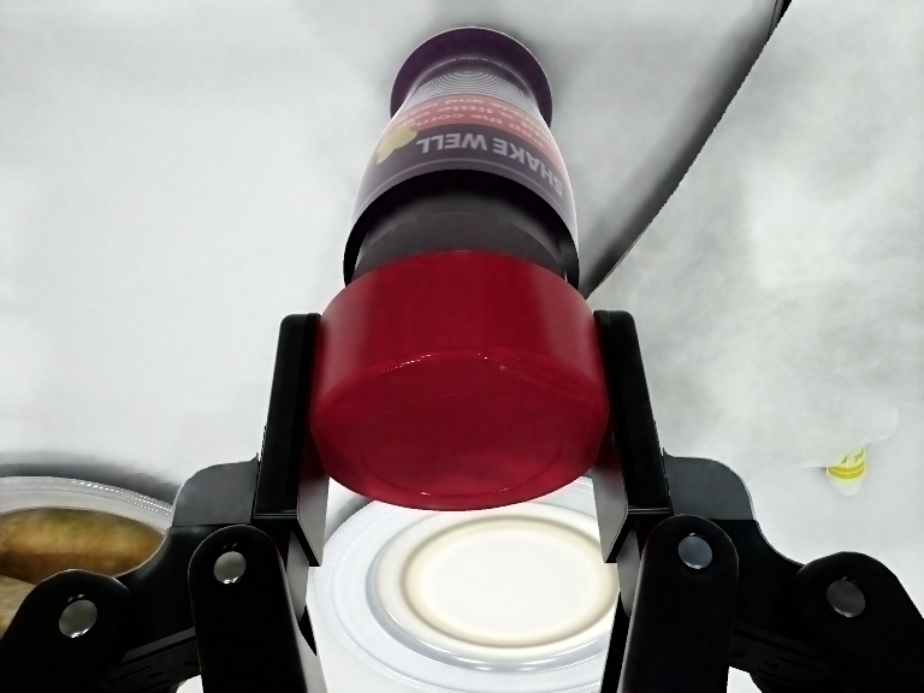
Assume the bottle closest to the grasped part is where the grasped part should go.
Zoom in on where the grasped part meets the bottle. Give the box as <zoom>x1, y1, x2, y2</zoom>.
<zoom>350, 200, 760, 610</zoom>
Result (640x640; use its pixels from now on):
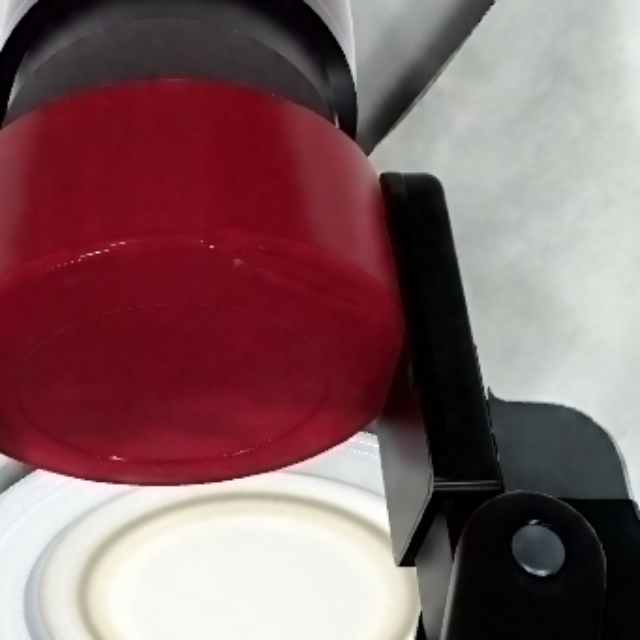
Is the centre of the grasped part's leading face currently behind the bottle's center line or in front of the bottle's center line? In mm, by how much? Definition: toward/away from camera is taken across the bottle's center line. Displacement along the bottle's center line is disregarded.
behind, 0.3 mm
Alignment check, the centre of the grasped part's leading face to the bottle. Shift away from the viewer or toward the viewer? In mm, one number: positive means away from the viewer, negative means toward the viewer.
-0.3
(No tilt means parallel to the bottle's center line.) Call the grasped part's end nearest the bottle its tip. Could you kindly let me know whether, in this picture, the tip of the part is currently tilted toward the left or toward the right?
The tip is tilted toward the left.
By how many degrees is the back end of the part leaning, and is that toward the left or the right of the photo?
5°, toward the right.
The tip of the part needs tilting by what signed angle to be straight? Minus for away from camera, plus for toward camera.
-15°
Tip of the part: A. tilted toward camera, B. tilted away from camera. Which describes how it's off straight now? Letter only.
A
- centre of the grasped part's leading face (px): [166, 231]
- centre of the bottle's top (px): [169, 174]
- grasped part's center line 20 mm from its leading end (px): [172, 383]
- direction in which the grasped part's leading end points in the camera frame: [-0.03, -0.79, 0.61]
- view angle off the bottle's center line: 35 degrees
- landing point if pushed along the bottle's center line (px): [169, 176]
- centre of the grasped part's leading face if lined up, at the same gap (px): [166, 229]
